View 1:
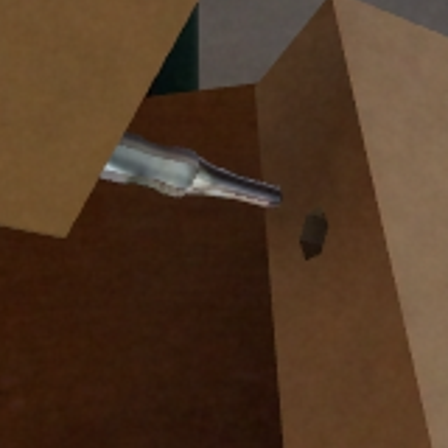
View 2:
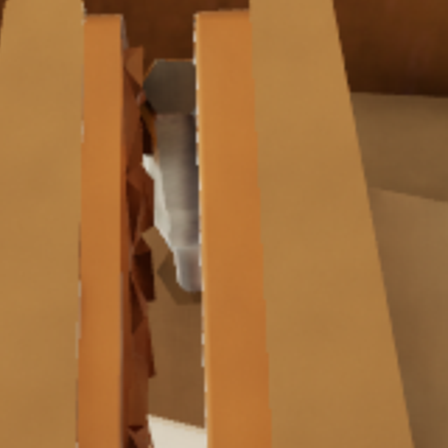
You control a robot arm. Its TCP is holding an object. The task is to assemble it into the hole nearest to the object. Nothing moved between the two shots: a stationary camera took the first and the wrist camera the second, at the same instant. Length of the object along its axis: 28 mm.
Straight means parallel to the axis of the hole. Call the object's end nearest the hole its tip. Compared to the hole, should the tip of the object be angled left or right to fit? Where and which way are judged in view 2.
Right.
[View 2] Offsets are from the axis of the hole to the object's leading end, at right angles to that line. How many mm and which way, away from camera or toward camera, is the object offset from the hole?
2.9 mm toward the camera.
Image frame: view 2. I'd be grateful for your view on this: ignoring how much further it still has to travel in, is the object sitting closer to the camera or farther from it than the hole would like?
closer
